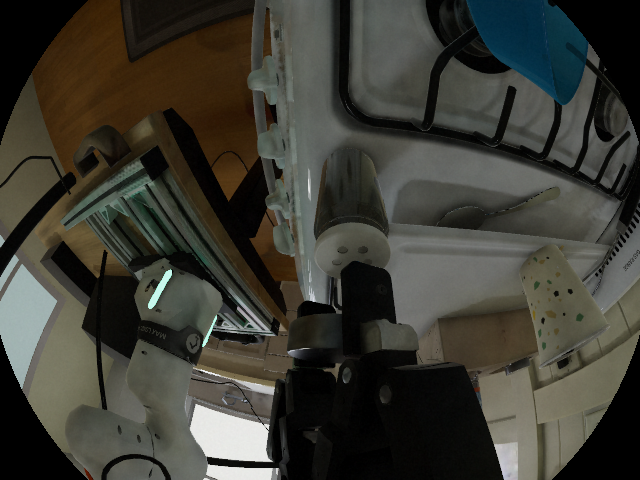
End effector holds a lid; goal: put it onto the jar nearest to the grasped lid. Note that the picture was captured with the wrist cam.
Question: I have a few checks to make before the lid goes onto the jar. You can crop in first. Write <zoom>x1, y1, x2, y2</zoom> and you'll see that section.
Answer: <zoom>230, 170, 450, 390</zoom>
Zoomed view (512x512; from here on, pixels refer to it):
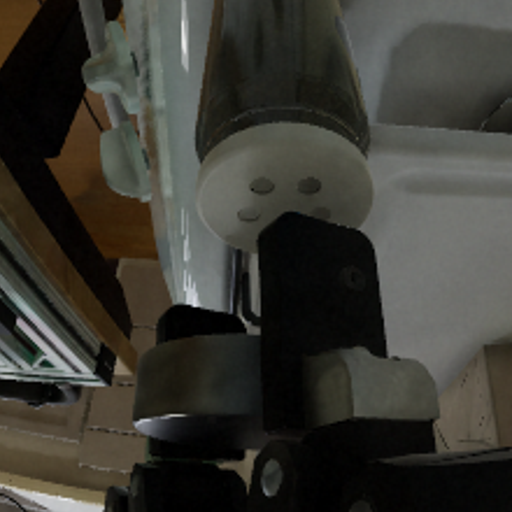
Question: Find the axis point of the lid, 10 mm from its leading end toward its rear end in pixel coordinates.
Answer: (246, 416)
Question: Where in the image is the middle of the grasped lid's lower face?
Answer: (248, 369)
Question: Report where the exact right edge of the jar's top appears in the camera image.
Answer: (374, 207)
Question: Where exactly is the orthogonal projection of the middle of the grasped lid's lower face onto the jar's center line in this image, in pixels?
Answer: (285, 342)
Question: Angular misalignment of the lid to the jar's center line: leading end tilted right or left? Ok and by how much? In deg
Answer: 0°
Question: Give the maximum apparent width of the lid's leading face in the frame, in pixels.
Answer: 218
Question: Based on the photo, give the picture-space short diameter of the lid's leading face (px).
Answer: 62
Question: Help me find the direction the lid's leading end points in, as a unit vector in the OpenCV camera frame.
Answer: [0.06, -0.78, 0.62]
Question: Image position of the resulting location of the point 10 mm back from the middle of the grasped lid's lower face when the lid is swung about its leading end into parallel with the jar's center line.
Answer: (245, 415)
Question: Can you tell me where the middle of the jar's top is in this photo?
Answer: (284, 207)
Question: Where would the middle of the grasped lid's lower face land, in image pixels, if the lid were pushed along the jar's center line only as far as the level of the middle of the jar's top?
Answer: (253, 242)
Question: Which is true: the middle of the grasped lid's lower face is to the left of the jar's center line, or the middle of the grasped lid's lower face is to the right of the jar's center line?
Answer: left
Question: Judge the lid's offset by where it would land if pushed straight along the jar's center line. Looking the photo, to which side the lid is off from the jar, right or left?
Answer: Left
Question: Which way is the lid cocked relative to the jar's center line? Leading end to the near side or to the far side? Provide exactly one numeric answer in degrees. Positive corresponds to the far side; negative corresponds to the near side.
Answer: -7
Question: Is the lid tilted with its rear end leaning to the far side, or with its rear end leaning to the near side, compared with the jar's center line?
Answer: far side
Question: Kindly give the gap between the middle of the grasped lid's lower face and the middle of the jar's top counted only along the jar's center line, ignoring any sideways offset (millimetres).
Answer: 32.1
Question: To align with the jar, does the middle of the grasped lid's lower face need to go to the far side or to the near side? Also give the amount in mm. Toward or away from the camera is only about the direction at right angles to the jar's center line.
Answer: 12.5 mm to the near side
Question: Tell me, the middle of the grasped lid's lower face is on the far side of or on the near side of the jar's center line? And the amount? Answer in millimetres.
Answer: 12.5 mm to the far side
